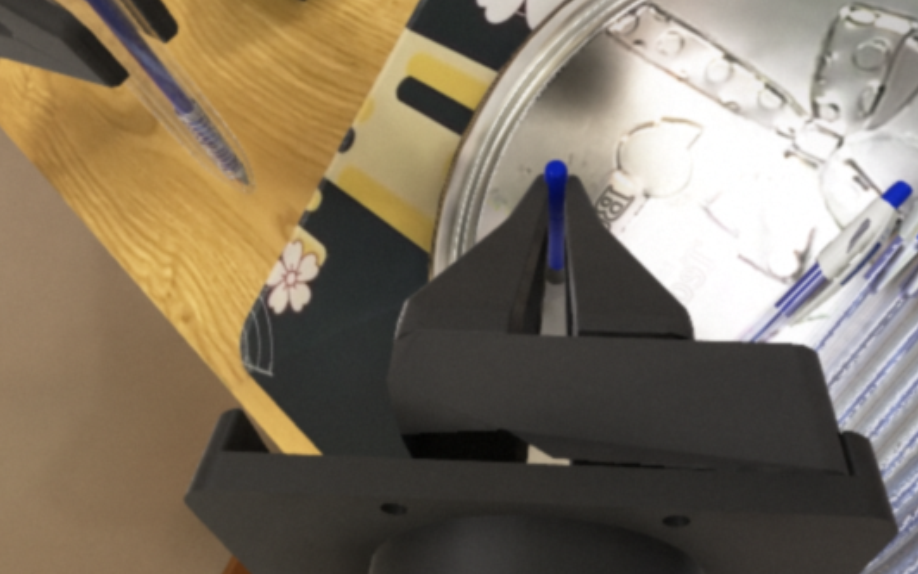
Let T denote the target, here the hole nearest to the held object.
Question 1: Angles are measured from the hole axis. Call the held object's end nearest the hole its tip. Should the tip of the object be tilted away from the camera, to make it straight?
No

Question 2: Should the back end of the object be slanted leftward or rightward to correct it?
It should be slanted rightward.

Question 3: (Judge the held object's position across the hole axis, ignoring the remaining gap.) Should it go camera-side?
Yes.

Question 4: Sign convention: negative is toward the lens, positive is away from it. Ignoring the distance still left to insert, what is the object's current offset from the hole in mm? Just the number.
1.9
